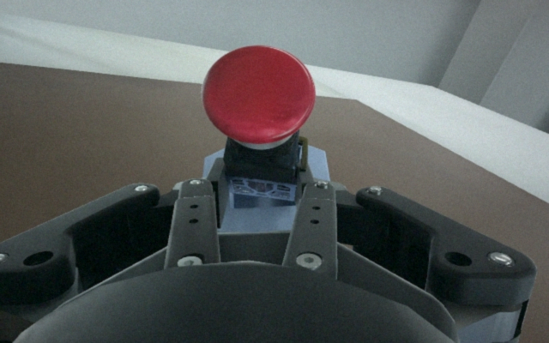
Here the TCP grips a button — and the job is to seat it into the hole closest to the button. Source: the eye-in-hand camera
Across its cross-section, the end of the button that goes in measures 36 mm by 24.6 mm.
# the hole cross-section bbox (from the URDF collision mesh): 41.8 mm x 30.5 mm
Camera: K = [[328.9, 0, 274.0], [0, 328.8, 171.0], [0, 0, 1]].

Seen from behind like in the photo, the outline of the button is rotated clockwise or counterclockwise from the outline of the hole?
clockwise
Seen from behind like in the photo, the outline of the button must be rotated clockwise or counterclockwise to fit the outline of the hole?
counterclockwise
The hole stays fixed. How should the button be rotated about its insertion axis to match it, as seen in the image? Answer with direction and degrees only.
counterclockwise 11 degrees
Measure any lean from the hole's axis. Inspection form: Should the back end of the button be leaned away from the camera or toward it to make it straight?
The back end should be leaned 10° away from the camera.
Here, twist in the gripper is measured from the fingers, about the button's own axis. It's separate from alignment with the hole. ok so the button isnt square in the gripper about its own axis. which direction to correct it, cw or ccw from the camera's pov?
ccw
